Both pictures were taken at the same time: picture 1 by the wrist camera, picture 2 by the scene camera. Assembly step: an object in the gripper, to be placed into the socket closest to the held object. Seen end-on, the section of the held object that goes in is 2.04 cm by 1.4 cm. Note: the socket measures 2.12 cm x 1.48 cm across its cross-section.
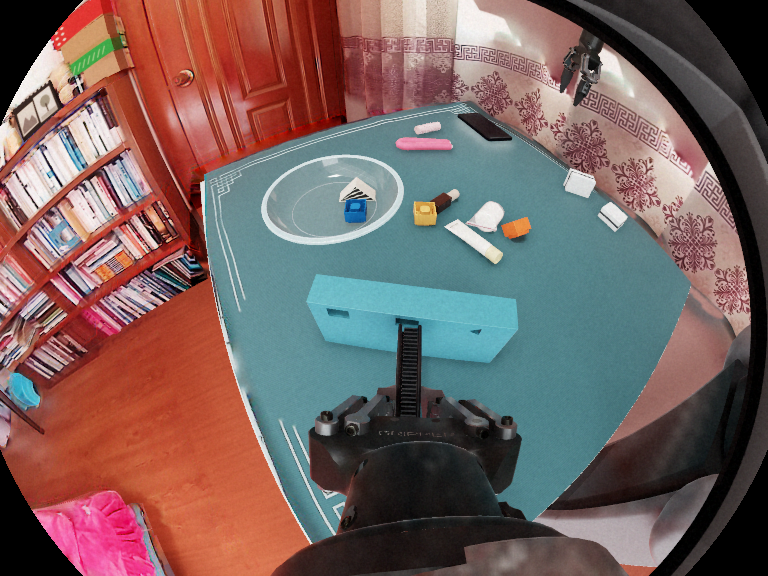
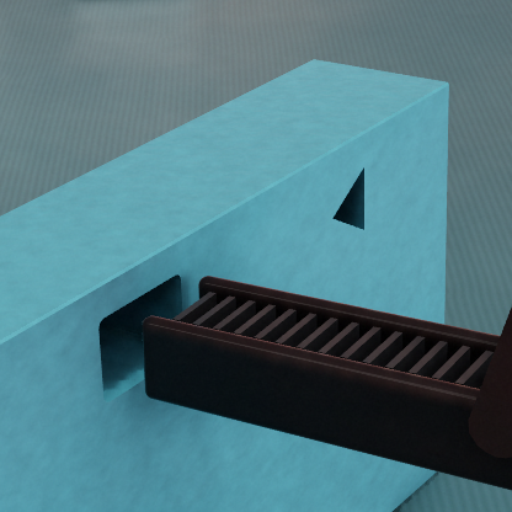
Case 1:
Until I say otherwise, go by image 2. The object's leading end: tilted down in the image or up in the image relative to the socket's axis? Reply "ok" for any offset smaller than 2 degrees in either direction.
Down

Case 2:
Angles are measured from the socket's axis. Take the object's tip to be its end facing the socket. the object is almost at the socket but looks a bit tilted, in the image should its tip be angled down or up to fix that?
its tip should be angled up.

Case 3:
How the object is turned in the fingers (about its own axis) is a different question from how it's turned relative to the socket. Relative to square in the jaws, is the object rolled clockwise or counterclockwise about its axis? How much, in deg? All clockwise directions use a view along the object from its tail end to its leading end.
1 degree clockwise

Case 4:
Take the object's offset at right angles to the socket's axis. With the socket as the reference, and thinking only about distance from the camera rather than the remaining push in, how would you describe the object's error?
Further from the camera than the target

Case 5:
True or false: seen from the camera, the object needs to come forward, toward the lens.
True

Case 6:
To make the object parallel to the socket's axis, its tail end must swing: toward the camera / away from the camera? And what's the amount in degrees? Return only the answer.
5 degrees toward

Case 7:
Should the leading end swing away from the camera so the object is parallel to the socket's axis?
Yes

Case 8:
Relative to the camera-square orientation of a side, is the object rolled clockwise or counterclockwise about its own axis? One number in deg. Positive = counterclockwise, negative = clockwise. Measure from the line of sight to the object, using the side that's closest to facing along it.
+29

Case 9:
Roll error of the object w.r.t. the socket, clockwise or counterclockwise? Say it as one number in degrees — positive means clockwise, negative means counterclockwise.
+1

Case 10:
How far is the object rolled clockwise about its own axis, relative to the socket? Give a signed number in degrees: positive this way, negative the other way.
+1
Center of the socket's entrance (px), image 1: (406, 323)
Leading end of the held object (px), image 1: (409, 327)
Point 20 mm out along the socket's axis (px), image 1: (403, 343)
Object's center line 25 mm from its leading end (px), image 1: (408, 353)
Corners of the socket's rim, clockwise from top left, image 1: (395, 317), (419, 320), (417, 328), (395, 325)
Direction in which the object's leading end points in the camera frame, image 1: [0.07, -0.83, 0.56]
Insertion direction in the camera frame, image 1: [0.17, -0.82, 0.55]
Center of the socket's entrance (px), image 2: (143, 337)
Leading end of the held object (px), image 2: (174, 334)
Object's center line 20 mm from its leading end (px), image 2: (285, 360)
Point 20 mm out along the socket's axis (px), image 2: (245, 369)
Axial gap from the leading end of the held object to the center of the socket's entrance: 0.4 cm
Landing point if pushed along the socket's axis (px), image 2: (154, 328)
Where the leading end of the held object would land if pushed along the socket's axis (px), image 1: (410, 323)

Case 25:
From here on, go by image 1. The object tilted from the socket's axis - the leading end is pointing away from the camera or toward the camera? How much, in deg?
0 degrees

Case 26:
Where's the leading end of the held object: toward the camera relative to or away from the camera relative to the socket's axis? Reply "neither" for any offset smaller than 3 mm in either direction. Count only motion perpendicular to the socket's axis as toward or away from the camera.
neither

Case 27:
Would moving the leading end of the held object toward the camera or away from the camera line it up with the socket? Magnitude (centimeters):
0.0 cm
